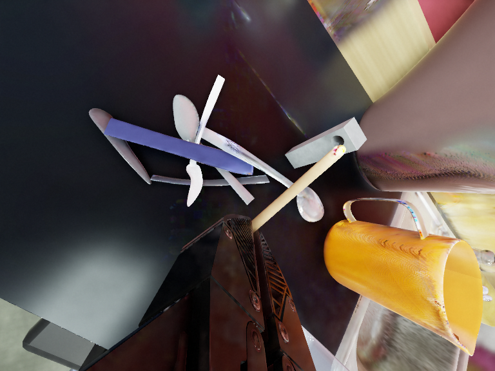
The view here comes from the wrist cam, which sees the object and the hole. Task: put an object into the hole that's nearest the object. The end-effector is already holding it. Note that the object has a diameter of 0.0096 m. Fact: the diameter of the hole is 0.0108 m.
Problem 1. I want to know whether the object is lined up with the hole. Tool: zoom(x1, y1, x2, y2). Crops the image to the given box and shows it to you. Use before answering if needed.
zoom(300, 100, 400, 200)
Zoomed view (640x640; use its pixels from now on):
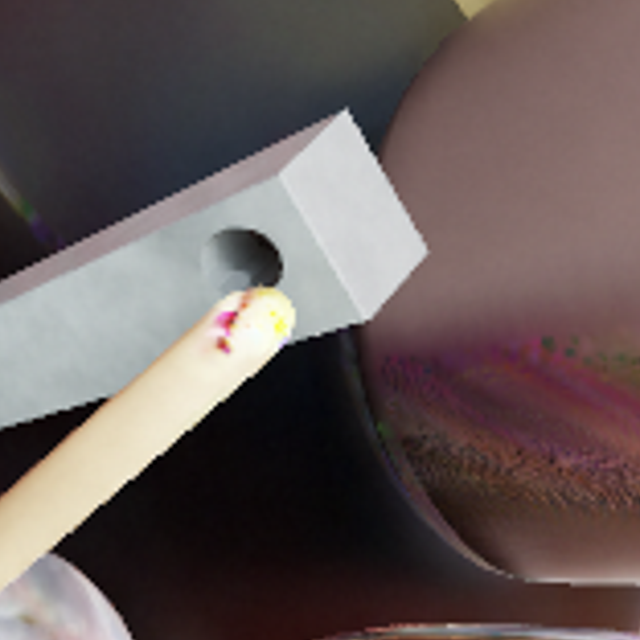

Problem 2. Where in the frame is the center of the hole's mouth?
(240,264)

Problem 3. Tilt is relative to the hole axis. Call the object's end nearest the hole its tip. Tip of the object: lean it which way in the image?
Left

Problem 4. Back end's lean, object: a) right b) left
b

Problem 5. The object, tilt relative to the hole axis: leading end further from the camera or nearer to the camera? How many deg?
Nearer, 11°

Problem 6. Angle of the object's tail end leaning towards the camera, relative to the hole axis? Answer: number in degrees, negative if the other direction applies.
-11

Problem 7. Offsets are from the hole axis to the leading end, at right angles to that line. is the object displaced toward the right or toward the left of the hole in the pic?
toward the right

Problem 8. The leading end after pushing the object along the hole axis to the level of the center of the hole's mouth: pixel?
(290,287)

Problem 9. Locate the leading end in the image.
(276,302)

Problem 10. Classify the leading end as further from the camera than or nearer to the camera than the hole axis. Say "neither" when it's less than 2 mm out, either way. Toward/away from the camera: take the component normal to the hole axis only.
neither

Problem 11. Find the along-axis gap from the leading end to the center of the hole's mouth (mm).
4 mm

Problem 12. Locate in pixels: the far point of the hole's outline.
(216,290)

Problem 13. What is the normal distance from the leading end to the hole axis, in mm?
7 mm
